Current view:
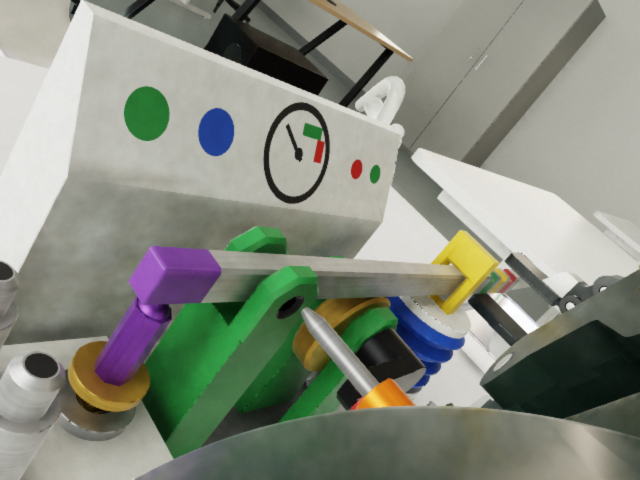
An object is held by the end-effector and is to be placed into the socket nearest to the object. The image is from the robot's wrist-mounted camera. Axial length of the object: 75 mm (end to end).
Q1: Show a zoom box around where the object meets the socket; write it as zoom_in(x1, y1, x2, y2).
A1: zoom_in(230, 250, 380, 400)
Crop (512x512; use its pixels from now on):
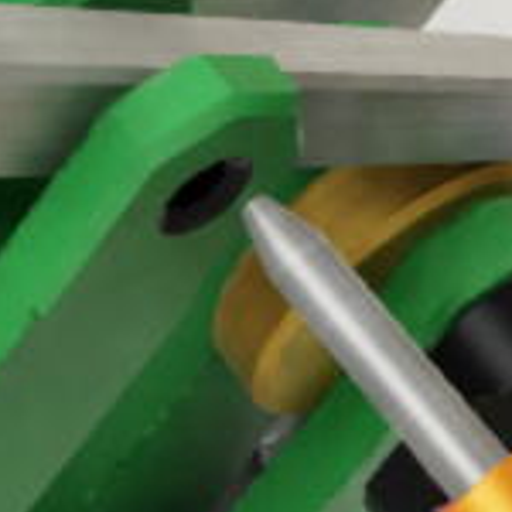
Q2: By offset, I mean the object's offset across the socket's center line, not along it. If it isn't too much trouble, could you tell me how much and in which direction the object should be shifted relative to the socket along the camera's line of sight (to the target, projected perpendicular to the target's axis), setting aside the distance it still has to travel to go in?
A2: 5 mm away from the camera
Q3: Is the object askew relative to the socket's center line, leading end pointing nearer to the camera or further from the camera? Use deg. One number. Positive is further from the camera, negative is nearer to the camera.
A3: -1
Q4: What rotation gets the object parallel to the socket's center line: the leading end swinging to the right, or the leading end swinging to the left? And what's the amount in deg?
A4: right, 2°
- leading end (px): (254, 205)
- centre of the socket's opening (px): (205, 196)
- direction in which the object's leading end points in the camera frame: [-0.60, -0.66, 0.45]
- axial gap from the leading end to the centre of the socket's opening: 6 mm
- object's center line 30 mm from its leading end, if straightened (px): (458, 470)
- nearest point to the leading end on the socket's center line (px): (242, 244)
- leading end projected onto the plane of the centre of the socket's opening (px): (216, 157)
